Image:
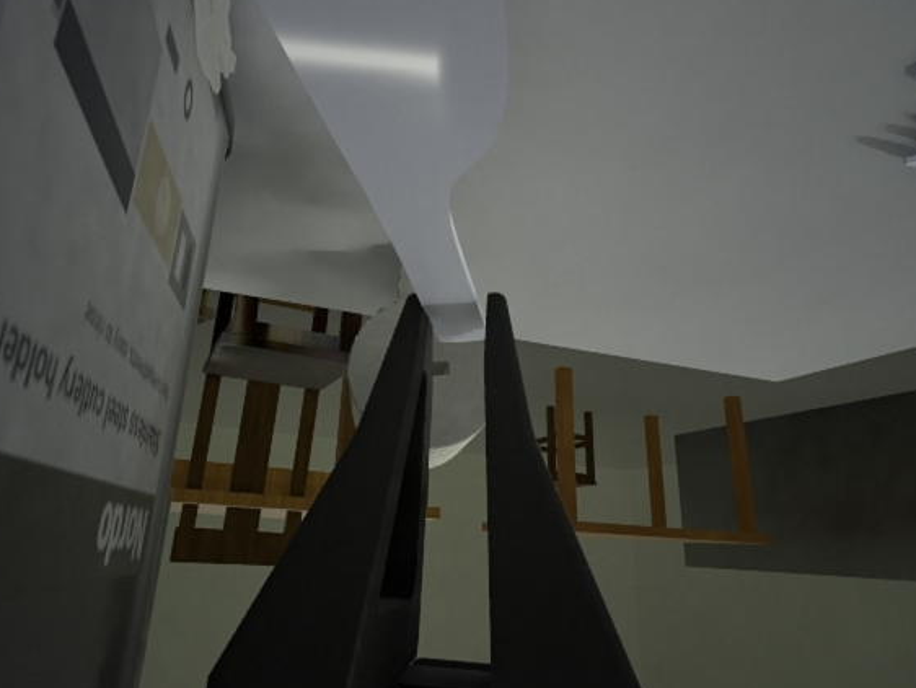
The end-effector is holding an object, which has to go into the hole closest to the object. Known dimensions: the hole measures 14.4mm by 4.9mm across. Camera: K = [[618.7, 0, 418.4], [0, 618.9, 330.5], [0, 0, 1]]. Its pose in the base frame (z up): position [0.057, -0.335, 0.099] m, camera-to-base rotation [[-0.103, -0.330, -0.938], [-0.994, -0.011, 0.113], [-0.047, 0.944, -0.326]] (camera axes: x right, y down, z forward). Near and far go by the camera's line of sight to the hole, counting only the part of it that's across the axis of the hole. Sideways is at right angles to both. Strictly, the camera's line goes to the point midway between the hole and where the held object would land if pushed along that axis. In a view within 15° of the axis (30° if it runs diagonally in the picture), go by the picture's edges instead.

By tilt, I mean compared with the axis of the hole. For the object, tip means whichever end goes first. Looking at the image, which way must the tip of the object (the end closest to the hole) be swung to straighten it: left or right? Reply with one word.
left
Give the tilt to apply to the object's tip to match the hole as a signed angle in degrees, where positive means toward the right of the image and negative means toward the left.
-9°
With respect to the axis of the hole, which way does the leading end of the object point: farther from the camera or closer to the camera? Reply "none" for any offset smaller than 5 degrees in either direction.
farther
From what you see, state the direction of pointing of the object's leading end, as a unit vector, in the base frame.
[-0.99, -0.02, -0.10]
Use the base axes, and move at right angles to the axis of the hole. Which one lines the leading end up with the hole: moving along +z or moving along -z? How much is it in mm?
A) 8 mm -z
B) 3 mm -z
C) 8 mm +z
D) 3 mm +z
B
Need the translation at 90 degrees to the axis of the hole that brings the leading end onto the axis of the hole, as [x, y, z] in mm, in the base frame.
[1.0, 5.7, -2.9]
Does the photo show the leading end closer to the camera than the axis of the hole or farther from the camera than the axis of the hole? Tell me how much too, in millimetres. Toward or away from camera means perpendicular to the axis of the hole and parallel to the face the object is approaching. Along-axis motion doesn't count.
closer, 1 mm
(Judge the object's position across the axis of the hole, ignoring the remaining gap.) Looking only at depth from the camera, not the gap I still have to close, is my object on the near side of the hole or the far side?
It's on the near side.
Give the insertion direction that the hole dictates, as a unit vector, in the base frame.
[-0.98, 0.18, 0.00]
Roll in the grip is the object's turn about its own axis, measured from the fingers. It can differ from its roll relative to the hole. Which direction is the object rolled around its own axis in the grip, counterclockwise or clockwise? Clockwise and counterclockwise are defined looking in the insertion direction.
counterclockwise
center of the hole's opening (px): (427, 369)
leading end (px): (464, 338)
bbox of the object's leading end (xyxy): [444, 332, 483, 343]
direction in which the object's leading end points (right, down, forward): [0.13, 0.23, 0.96]
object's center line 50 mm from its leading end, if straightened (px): (505, 250)
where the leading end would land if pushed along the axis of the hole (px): (445, 379)
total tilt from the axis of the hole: 13 degrees
